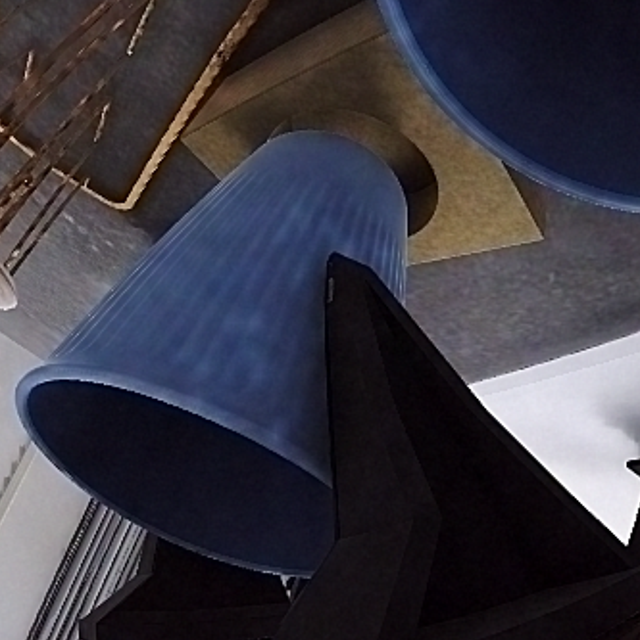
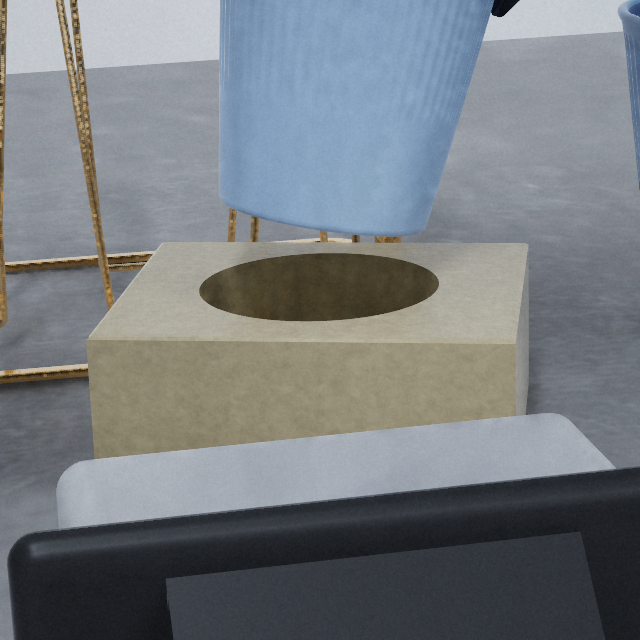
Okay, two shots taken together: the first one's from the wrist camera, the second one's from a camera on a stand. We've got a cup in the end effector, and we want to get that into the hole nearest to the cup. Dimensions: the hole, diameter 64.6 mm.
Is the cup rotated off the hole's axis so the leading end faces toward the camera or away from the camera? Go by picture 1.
Away
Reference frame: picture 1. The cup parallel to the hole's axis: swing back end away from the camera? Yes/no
Yes
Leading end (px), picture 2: (321, 215)
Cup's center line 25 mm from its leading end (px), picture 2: (335, 123)
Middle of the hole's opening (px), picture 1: (349, 182)
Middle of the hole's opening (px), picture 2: (319, 285)
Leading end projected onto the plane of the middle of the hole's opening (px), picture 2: (324, 278)
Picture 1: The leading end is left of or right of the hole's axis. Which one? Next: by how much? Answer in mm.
4.9 mm left
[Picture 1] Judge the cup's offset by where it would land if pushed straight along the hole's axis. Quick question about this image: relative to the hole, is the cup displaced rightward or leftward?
It's displaced leftward.
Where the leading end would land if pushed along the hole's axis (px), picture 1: (339, 168)
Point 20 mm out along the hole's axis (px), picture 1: (331, 222)
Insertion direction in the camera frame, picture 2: [0.03, 0.95, 0.30]
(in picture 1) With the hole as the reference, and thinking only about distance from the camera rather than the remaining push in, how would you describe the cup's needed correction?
Further from the camera
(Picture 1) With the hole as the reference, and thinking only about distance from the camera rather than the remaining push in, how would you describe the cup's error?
Closer to the camera than the target
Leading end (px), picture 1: (323, 204)
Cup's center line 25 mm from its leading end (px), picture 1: (300, 252)
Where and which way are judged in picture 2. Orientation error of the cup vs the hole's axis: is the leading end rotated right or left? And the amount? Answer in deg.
10° left
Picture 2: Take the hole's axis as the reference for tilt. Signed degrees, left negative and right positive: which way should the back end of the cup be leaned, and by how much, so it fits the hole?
-10°
